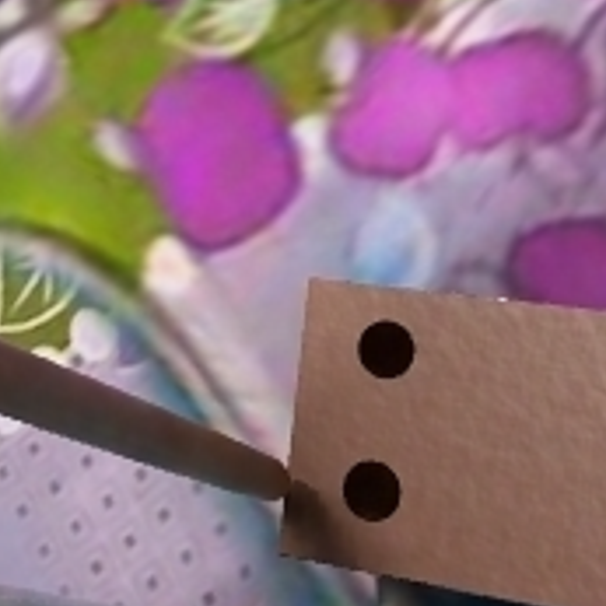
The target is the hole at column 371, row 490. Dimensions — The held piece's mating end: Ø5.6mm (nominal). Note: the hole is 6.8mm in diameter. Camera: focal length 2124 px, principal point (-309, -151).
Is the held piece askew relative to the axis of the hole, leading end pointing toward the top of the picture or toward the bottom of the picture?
down
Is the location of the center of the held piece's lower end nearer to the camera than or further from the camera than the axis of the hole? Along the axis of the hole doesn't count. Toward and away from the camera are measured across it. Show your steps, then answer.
Leading end at (276, 482), hole at (371, 490)
Gap along the axis ≈ 3.6 mm
Pushed straight in, it lands at (289, 485)
Its miss has a component of 82.5 px further from the camera
Scale that way ≈ 8.5 px/mm
Offset = 82.5 / 8.5 = 9.7 mm
Answer: further
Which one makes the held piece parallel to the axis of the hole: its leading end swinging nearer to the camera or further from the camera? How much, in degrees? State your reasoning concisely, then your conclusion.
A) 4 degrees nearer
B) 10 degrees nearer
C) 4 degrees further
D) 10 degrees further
Leading end at (276, 482)
50 mm back along its center line: (109, 419)
If it were straight, that would be at (70, 431)
The difference has a component of 34.7 px nearer to the camera
At about 9.23 px/mm, that's 34.7 / 9.23 = 3.8 mm
Its rear end leans asin(3.8 / 50) = 4° that way, so its leading end points further from the camera
Answer: A
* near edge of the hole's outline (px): (400, 498)
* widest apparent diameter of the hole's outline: 63 px
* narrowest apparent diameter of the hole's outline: 57 px
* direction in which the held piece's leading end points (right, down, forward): [0.54, 0.35, 0.77]
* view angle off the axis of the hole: 21 degrees
